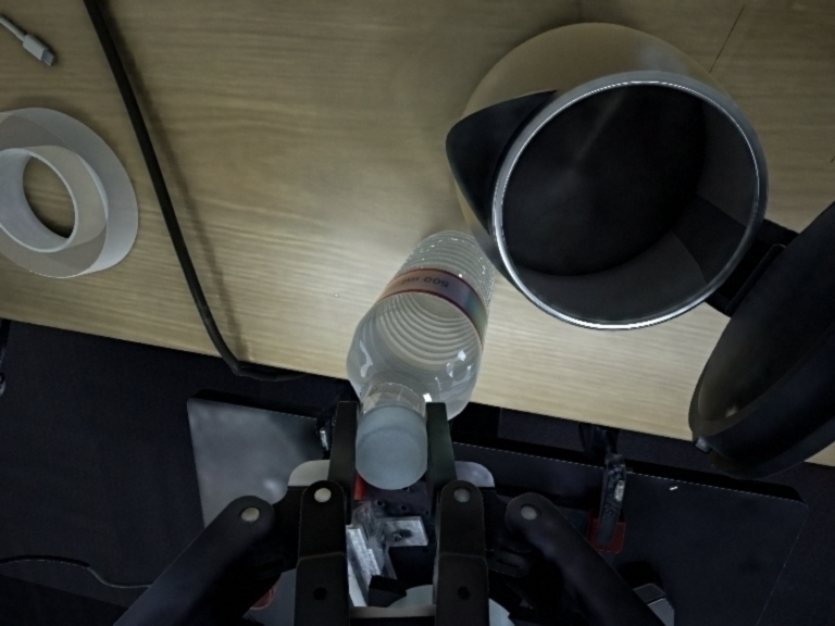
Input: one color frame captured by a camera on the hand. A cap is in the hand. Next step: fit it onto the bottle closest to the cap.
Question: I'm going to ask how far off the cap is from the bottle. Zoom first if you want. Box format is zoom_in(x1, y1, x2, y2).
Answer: zoom_in(320, 360, 480, 520)
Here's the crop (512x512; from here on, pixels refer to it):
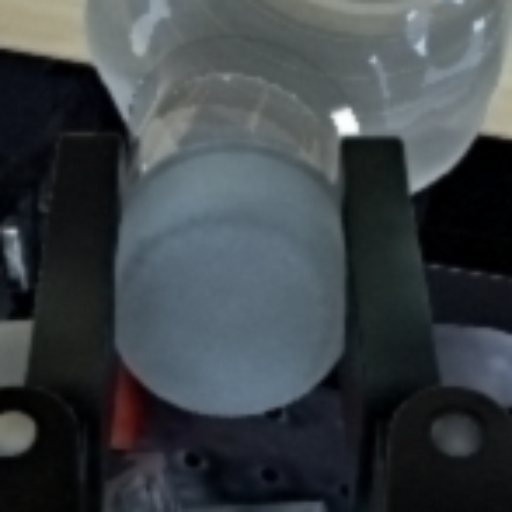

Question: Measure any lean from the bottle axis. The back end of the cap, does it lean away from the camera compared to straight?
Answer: No

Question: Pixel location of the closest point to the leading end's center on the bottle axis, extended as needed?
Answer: [200, 249]

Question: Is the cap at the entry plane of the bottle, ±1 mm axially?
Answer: No

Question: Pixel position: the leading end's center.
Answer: [231, 255]

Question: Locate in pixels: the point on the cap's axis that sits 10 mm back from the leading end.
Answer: [232, 300]

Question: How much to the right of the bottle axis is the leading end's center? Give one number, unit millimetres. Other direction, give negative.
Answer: 3.5

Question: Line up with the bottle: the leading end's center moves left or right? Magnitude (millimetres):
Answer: Left, 3.5 mm

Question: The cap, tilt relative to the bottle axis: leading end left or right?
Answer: Left

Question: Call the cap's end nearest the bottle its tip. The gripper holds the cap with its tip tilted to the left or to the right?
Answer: The tip is tilted to the left.

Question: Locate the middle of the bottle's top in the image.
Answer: [222, 196]

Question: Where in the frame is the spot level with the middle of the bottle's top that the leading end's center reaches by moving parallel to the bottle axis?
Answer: [252, 202]
